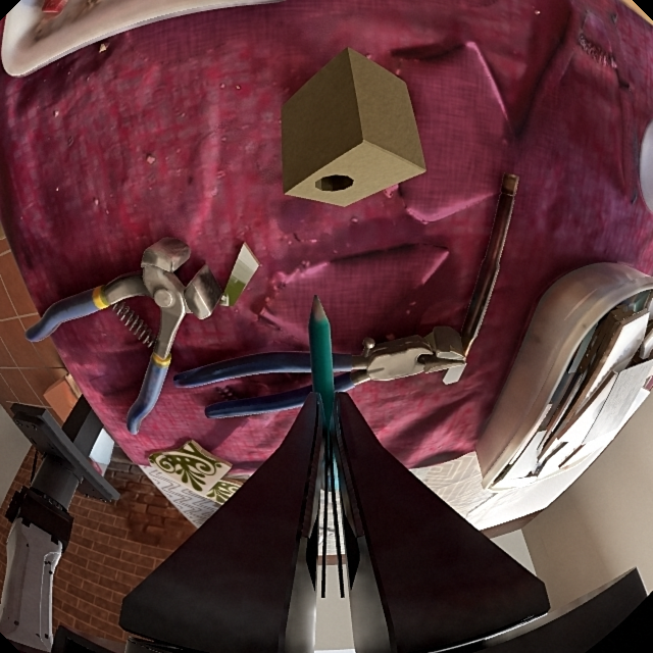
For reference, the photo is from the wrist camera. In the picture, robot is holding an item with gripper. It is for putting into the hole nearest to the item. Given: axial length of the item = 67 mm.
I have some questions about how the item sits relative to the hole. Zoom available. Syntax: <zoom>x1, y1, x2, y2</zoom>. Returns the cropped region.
<zoom>160, 150, 440, 430</zoom>
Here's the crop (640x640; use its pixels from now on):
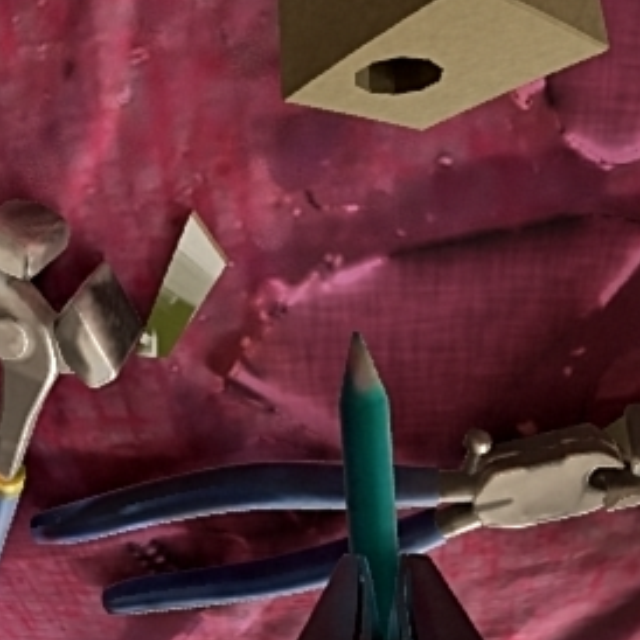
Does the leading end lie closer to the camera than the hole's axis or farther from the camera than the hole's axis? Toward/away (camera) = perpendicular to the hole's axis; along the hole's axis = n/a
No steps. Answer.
farther
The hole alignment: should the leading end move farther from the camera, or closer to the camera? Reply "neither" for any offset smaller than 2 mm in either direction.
closer
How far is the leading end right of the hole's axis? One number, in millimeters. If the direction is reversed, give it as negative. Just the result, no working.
-8
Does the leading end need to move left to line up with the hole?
no
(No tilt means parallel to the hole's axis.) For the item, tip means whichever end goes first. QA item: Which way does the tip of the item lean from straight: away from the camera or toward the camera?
The tip leans 3° toward the camera.
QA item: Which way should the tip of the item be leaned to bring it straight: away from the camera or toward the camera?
The tip should be leaned 3° away from the camera.
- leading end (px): (356, 331)
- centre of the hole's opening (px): (398, 76)
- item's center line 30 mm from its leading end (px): (371, 547)
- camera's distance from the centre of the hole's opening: 9.9 cm
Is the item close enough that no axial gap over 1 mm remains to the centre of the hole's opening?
no
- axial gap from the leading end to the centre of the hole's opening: 34 mm
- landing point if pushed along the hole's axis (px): (340, 97)
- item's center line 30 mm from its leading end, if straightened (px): (372, 550)
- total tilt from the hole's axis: 3 degrees
